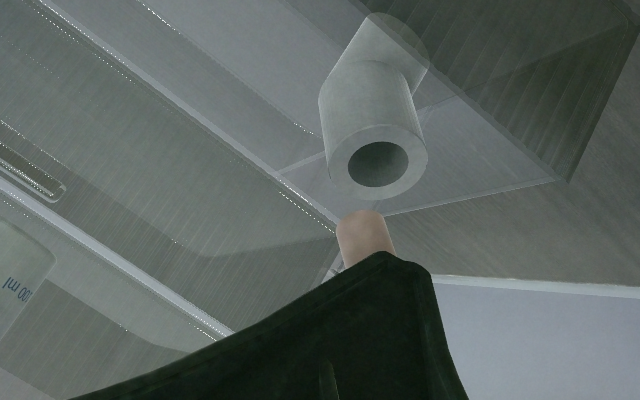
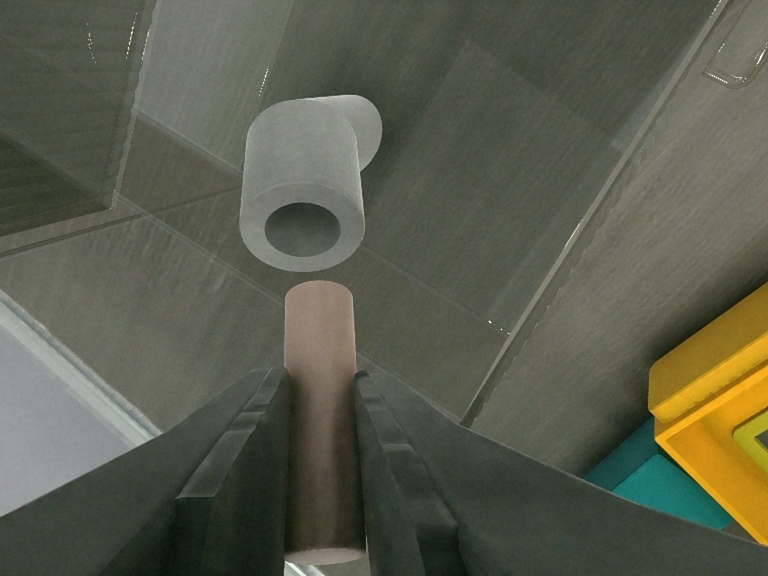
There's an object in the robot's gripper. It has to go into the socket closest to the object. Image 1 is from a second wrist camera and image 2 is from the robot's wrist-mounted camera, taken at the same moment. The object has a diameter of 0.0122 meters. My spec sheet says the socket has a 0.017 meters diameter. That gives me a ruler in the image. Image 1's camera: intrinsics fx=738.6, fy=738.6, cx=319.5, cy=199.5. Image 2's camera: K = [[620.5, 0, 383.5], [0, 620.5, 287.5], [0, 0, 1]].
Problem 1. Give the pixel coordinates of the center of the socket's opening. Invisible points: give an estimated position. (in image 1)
(378, 165)
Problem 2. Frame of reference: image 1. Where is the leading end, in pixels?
(360, 226)
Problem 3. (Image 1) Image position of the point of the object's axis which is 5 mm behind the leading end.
(364, 242)
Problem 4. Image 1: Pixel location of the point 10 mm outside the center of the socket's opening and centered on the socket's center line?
(383, 189)
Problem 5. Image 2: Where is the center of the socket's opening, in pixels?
(302, 230)
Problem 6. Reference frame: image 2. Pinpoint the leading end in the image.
(319, 299)
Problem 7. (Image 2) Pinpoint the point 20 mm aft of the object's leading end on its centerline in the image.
(321, 401)
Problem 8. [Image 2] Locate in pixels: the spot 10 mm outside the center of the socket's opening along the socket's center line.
(303, 263)
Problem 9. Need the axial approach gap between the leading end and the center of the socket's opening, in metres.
0.0286 m
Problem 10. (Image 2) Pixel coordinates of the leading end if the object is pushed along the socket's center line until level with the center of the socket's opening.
(316, 195)
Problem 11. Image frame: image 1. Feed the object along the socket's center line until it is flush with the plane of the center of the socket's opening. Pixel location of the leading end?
(346, 150)
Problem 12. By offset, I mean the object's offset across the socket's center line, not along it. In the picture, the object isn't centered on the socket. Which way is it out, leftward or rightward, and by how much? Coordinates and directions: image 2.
Rightward, 3.0 mm
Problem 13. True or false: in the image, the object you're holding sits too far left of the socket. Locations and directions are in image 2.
False
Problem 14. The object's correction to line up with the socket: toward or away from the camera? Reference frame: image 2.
Away
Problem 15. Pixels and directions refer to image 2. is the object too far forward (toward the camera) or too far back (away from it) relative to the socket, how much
too far forward, 10.4 mm
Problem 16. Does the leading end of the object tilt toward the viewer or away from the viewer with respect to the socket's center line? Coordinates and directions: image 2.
toward
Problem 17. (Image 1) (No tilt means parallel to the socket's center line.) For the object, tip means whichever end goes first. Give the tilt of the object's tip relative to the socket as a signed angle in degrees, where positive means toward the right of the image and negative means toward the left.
-6°
